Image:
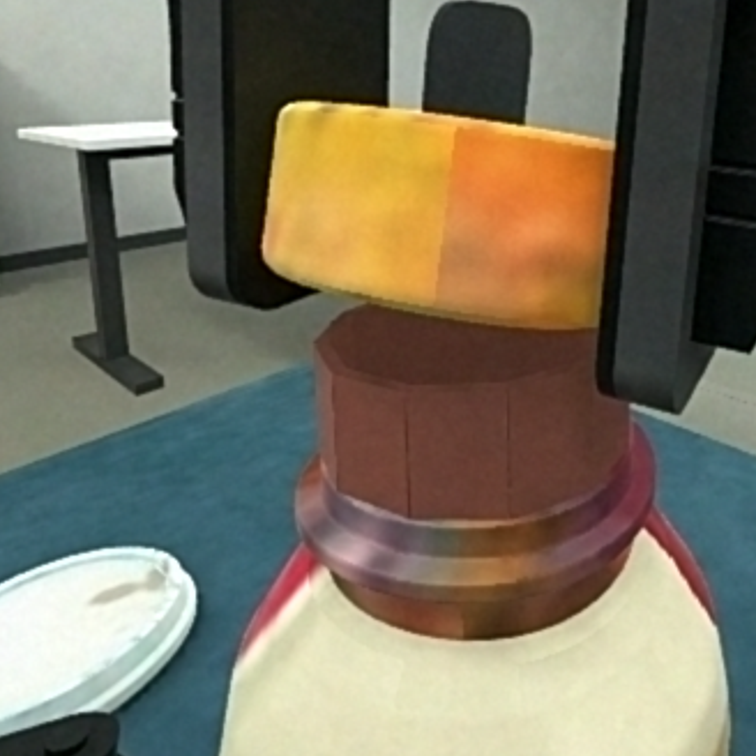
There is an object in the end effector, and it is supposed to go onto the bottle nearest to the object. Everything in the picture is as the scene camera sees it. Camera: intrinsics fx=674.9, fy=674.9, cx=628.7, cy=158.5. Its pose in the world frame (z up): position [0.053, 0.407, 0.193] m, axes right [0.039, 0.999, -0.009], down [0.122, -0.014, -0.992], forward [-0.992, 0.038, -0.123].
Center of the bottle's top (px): x=479, y=321
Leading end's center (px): x=471, y=283
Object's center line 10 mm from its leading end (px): x=483, y=188
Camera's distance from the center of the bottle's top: 7.8 cm
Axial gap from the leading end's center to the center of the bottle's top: 5.2 mm
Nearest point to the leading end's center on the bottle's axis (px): x=477, y=275
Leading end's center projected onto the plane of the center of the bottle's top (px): x=473, y=331
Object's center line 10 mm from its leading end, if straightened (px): x=467, y=189

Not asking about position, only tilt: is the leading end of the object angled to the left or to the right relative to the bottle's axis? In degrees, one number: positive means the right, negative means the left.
-9.2

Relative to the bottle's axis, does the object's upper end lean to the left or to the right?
Right

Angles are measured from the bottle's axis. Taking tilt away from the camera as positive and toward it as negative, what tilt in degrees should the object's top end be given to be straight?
-5.2°

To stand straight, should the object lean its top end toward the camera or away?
toward

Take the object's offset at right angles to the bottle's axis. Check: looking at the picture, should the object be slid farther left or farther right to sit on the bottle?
Farther right

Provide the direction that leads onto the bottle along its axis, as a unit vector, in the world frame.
[0.00, 0.00, -1.00]

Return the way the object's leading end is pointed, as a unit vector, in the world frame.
[0.12, -0.14, -0.98]

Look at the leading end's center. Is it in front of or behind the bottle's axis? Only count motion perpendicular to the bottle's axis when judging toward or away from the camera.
In front

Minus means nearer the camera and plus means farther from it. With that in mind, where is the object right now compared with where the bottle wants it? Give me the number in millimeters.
-2.9 mm
